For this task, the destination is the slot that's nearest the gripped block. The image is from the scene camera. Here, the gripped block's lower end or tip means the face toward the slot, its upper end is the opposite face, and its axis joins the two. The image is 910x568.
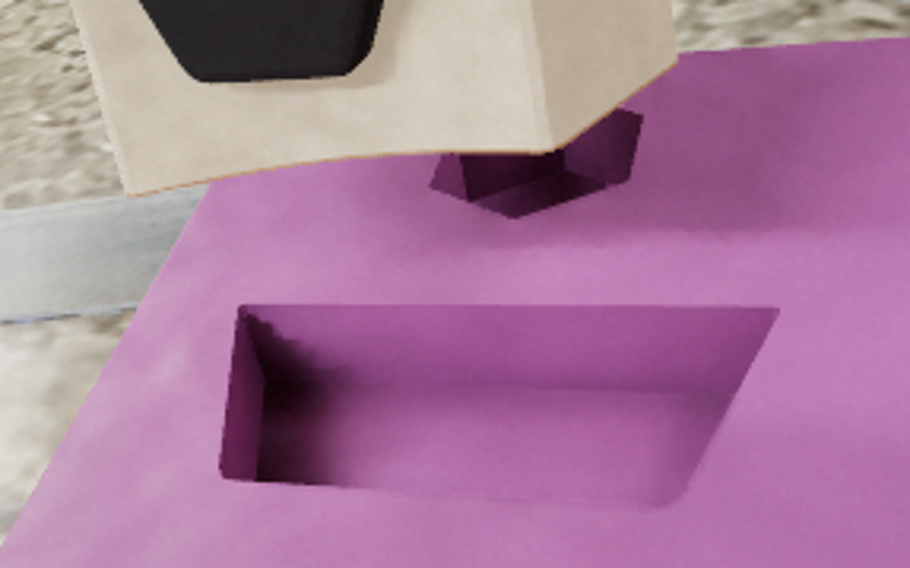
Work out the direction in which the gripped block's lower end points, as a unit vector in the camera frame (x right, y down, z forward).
[0.23, 0.88, 0.40]
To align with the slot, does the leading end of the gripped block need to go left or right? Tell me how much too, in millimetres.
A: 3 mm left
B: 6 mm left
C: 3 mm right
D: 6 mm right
C
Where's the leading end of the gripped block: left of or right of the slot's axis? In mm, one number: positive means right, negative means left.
-3
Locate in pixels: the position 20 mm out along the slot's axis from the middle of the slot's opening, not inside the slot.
(419, 209)
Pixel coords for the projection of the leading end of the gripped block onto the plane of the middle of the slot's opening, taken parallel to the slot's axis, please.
(414, 336)
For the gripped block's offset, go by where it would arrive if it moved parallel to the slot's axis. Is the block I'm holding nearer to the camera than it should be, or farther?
It's farther than it should be.
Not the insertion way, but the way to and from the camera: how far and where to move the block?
9 mm closer to the camera
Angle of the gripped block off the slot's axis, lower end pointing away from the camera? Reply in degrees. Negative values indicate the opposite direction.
-16
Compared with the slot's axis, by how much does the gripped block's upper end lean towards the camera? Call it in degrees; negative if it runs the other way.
-16
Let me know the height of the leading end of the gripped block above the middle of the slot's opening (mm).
22 mm
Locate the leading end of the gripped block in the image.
(364, 135)
